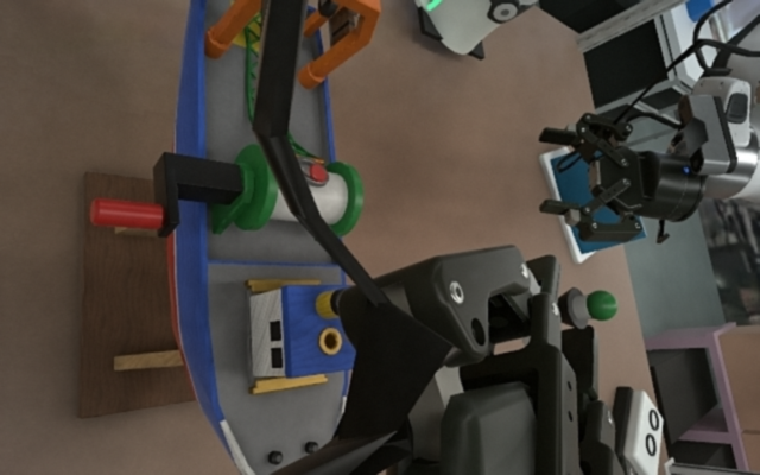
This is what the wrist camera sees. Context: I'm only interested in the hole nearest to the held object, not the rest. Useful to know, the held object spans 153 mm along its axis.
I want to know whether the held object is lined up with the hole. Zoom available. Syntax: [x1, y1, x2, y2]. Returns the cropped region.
[270, 260, 390, 380]
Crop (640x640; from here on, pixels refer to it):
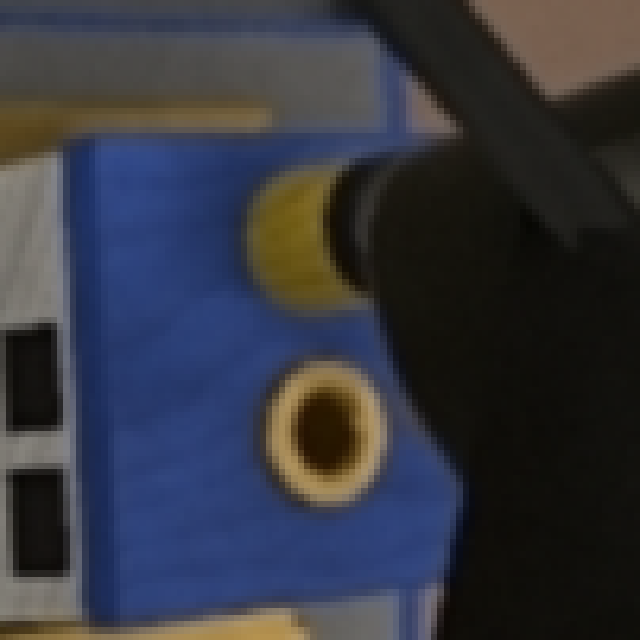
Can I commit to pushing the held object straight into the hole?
No. Shift the held object 1.9 mm toward the bottom of the picture and 4.4 mm to the far side. Then push it straight in.
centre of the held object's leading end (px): (418,405)
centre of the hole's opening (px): (329,431)
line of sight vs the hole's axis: 37 degrees
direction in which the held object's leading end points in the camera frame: [-0.67, 0.22, 0.71]
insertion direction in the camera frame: [-0.67, 0.21, 0.71]
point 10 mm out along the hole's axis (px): (382,426)
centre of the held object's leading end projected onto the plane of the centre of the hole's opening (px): (297,417)
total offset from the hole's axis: 4.8 mm
